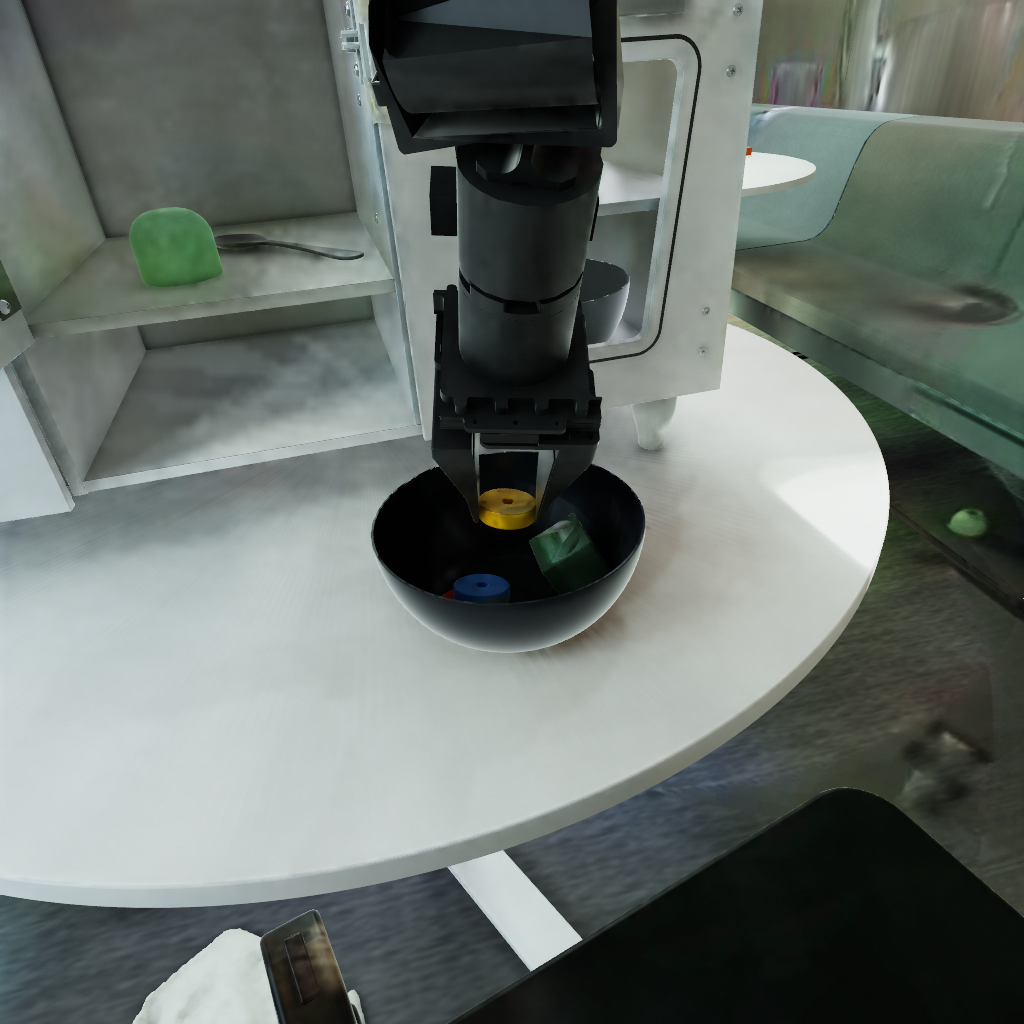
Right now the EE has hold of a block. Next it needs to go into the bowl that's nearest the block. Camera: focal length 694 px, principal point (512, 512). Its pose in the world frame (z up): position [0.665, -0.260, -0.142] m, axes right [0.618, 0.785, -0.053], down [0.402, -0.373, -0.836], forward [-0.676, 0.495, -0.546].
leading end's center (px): (506, 515)
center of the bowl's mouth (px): (507, 515)
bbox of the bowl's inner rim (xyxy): [373, 452, 642, 603]
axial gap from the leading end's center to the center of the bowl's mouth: 5.3 mm
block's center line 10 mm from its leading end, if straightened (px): (505, 502)
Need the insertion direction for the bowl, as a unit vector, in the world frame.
[0.00, 0.00, -1.00]
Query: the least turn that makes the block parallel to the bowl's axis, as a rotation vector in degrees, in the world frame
[8, -1, 0]
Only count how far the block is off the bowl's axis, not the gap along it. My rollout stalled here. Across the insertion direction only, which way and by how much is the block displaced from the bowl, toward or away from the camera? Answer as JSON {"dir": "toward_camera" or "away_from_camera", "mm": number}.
{"dir": "toward_camera", "mm": 8.3}
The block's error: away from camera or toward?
Toward the camera.
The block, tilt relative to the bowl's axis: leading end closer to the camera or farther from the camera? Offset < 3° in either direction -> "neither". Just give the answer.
closer
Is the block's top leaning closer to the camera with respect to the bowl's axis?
no
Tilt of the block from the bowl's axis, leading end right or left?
left
